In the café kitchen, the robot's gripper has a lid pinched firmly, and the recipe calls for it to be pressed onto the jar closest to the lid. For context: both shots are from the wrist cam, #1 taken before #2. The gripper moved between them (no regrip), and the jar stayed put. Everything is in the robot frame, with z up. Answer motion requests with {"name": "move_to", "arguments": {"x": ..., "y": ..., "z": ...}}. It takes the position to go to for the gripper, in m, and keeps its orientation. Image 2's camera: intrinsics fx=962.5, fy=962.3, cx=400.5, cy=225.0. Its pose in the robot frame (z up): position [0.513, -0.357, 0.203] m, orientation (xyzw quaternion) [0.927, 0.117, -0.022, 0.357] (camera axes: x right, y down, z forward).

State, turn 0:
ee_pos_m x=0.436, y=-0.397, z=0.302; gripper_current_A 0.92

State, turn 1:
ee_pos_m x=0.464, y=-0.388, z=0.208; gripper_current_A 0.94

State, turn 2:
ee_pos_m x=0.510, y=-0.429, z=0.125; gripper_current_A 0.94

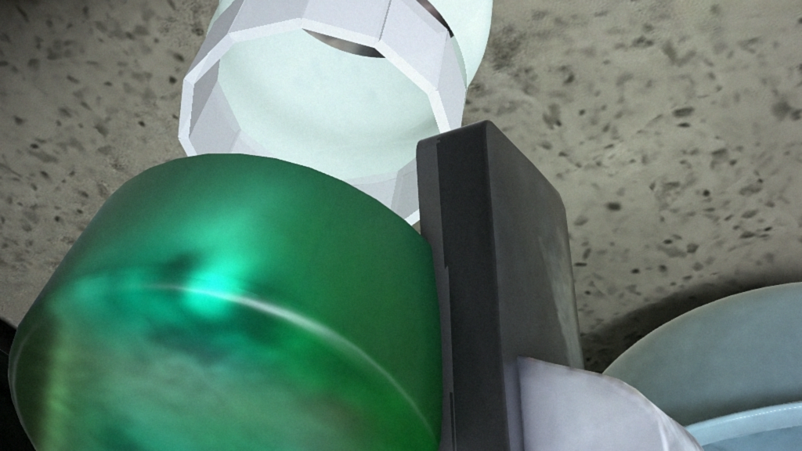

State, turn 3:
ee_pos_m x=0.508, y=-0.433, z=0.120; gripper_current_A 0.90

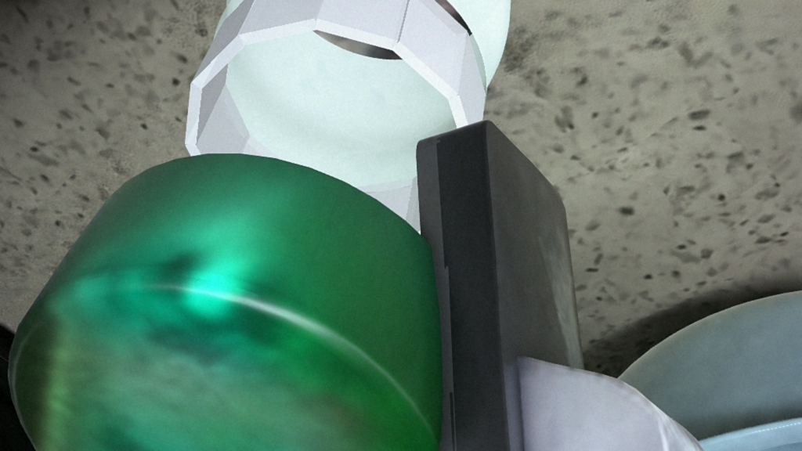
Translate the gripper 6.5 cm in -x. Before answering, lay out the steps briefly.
Now at x=0.508, y=-0.433, z=0.120
Move by x=-0.065, y=0.000, z=0.000
x: 0.508 - 0.065 = 0.443
y: -0.433 + 0.000 = -0.433
z: 0.120 + 0.000 = 0.120
Answer: {"name": "move_to", "arguments": {"x": 0.443, "y": -0.433, "z": 0.120}}
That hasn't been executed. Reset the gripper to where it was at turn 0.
{"name": "move_to", "arguments": {"x": 0.436, "y": -0.397, "z": 0.302}}
